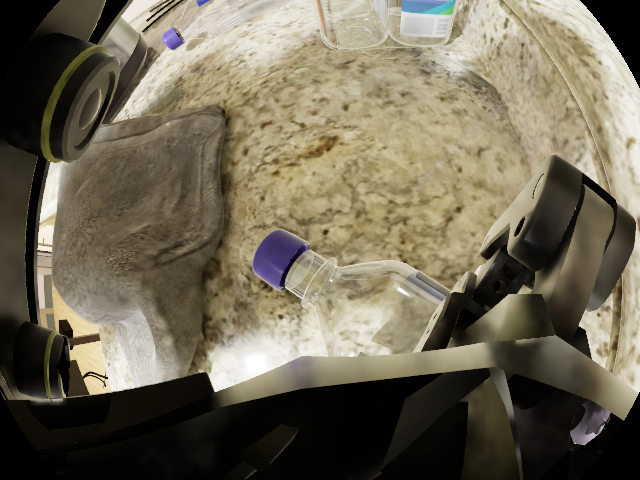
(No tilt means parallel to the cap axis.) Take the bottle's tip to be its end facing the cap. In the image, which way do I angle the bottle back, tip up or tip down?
Tip down
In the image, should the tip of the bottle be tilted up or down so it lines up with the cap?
down
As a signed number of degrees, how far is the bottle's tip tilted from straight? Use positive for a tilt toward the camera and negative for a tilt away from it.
-7°
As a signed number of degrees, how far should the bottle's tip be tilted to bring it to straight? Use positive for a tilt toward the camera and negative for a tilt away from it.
+7°
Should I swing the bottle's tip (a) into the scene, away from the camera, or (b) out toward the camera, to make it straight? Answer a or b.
b
